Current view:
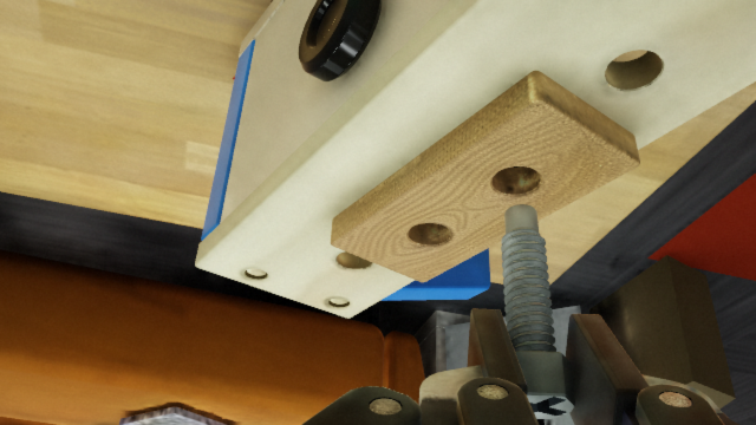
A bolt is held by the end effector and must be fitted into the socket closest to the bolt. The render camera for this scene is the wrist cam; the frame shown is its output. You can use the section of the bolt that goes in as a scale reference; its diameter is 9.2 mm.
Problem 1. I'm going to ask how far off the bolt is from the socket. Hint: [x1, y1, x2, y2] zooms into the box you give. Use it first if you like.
[360, 120, 610, 370]
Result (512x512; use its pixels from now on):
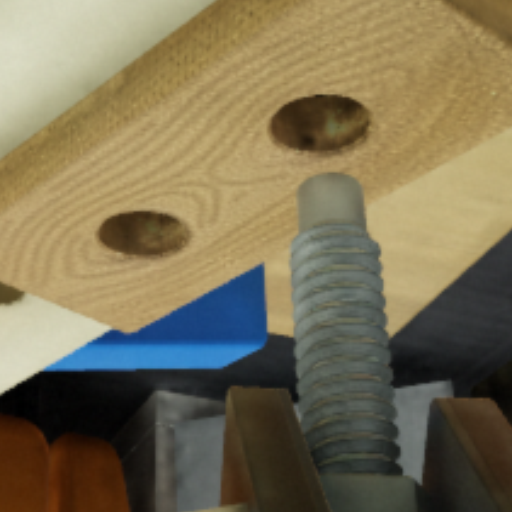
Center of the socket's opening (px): (320, 126)
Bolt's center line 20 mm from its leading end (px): (340, 326)
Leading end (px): (329, 188)
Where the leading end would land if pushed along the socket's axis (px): (323, 118)
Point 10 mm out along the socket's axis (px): (325, 188)
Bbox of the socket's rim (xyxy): [270, 96, 370, 154]

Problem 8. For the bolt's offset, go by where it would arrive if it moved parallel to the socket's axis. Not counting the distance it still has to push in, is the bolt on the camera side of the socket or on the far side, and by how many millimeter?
On the camera side, 1.8 mm.
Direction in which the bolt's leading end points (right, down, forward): [0.04, -0.83, 0.55]
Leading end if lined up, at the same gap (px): (326, 196)
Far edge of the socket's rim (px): (323, 154)
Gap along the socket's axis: 11.2 mm
